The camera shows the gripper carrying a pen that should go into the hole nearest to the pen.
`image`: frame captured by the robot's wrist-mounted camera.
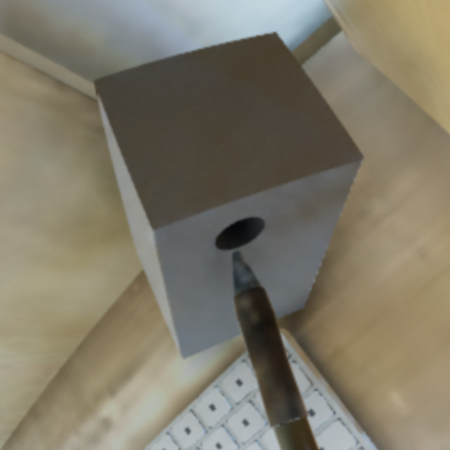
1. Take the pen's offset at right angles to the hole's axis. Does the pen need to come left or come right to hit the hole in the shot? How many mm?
Right, 3 mm
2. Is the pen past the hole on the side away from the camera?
Yes
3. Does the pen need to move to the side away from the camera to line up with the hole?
No
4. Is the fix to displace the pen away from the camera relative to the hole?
No
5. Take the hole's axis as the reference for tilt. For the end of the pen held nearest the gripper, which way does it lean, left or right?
left
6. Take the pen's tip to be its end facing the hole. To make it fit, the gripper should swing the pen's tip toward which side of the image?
Left
